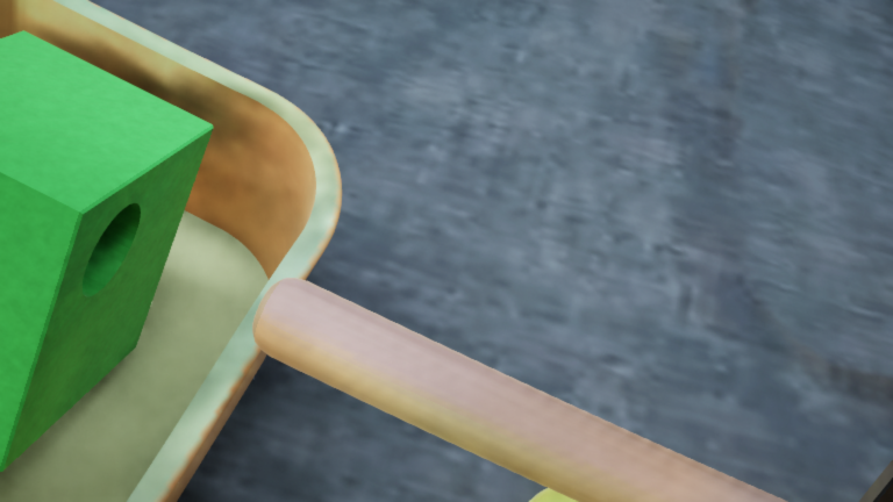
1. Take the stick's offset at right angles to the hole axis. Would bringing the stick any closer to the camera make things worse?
Yes
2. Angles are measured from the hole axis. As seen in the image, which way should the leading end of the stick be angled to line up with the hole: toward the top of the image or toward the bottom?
top
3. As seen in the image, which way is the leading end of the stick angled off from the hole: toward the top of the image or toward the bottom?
bottom
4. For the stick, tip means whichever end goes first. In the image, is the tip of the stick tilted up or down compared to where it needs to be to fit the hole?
down
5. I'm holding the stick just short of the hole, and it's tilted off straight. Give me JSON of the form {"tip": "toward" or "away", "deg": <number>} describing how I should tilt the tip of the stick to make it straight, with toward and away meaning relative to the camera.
{"tip": "toward", "deg": 3.4}
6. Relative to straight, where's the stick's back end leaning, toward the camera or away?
It's leaning toward the camera.
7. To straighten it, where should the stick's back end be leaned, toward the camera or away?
It should be leaned away from the camera.
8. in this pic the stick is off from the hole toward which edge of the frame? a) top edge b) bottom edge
a
